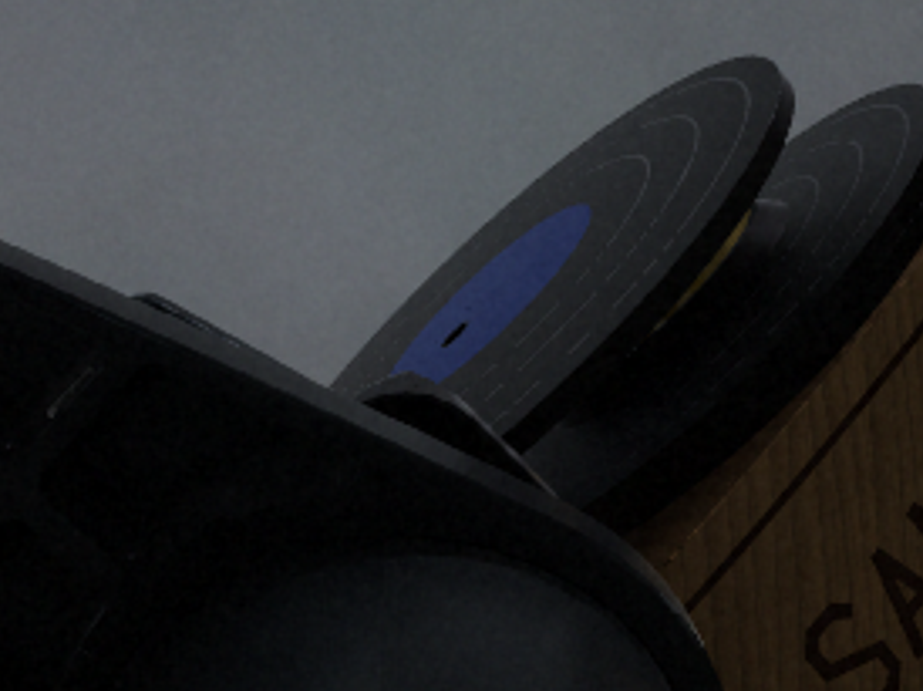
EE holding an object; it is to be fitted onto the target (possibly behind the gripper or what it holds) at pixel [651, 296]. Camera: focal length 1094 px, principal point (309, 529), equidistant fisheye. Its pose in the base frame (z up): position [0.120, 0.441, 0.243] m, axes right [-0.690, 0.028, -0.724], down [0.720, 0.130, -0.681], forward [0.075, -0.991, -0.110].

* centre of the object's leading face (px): (496, 317)
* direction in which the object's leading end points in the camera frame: [0.72, 0.66, 0.23]
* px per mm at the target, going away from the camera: 0.9
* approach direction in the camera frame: [0.72, 0.68, 0.11]
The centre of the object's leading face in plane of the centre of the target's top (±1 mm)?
no
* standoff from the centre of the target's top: 21.9 mm
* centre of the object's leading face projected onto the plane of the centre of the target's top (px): (572, 393)
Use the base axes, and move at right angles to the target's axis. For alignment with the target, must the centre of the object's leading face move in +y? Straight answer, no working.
no
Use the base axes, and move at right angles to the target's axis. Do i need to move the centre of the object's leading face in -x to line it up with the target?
yes
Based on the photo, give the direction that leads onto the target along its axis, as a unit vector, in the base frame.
[0.00, 0.00, -1.00]
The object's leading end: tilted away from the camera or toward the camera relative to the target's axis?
away
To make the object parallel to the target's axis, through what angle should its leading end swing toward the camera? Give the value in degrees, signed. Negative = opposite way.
7
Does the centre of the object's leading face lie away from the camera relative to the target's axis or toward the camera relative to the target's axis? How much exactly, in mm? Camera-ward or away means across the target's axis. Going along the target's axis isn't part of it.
Can't tell exactly from this view: probably between 26.0 mm toward and 9.0 mm toward. I'd look again from closer, or from another side.
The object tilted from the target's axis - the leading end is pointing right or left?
left
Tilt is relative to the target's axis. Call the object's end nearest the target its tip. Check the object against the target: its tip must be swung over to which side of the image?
Right
